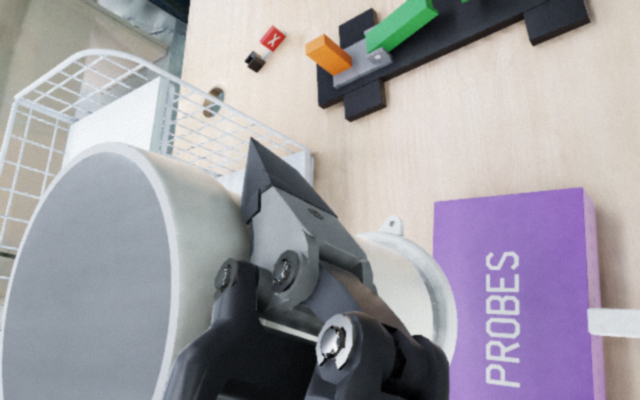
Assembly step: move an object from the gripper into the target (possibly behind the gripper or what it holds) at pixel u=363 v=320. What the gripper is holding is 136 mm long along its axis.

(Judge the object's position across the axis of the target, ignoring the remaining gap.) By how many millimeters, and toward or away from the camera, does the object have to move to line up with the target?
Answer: 10 mm away from the camera.
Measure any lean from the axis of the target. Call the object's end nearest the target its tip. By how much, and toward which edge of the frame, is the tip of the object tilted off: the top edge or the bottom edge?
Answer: 4° toward the top edge
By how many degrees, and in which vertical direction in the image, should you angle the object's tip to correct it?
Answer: 4° down
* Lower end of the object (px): x=366, y=317
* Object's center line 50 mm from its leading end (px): x=295, y=316
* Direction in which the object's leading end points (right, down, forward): [0.62, 0.19, 0.76]
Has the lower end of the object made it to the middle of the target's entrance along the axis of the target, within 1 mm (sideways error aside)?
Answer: No
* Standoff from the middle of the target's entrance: 13 mm
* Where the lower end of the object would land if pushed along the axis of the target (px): x=380, y=319
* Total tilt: 4 deg
